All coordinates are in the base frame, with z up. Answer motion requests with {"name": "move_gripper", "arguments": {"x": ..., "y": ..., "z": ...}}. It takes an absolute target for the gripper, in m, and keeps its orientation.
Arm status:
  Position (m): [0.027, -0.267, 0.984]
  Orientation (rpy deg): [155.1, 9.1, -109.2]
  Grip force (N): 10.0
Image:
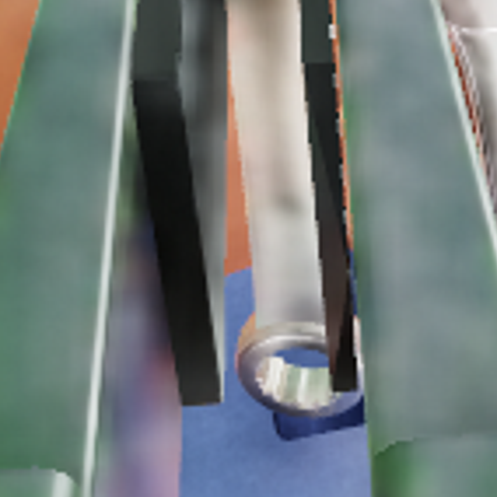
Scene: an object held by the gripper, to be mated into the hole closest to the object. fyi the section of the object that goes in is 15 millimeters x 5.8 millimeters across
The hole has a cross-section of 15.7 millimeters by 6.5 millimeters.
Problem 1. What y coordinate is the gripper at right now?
-0.267
